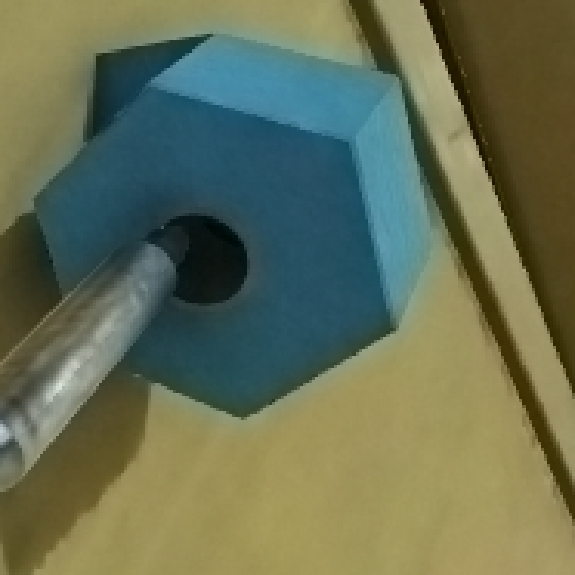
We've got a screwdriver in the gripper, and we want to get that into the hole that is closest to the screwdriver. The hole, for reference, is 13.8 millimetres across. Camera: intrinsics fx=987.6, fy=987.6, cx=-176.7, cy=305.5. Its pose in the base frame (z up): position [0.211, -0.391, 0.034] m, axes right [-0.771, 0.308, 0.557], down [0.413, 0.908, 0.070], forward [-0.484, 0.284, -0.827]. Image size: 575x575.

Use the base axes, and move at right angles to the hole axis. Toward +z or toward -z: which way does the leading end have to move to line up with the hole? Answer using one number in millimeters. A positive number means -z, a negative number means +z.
-1
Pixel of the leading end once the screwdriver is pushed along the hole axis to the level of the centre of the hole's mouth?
x=181, y=229
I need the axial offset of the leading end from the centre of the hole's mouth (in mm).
0 mm
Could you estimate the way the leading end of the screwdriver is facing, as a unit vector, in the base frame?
[-0.96, 0.00, -0.28]
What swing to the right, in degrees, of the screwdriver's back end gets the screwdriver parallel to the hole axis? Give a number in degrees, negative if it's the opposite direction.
0
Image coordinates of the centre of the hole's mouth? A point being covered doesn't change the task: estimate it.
x=197, y=260
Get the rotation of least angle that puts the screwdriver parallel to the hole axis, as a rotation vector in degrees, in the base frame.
[0, 0, 0]
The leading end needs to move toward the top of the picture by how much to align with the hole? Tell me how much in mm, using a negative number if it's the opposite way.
-4
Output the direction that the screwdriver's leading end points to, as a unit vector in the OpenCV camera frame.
[0.58, -0.42, 0.70]
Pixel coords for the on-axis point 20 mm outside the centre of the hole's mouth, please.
x=146, y=320
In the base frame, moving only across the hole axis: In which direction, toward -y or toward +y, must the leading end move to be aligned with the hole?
+y
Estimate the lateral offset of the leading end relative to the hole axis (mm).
5 mm
